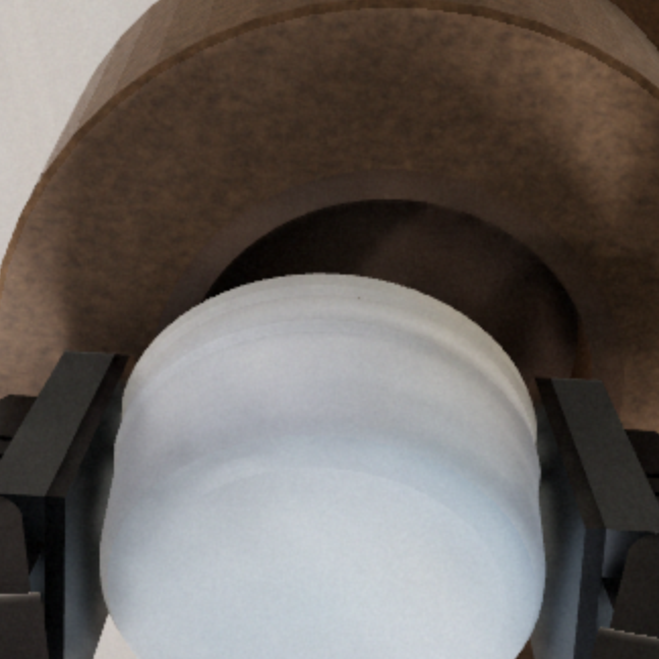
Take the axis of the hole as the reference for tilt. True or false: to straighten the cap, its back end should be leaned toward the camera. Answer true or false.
true
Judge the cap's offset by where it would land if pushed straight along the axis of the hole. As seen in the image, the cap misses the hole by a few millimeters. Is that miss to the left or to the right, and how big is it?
To the left, 6 mm
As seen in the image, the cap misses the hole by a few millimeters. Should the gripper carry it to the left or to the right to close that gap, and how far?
To the right, 6 mm
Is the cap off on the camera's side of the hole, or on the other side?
the camera's side
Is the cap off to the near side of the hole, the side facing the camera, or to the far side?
near
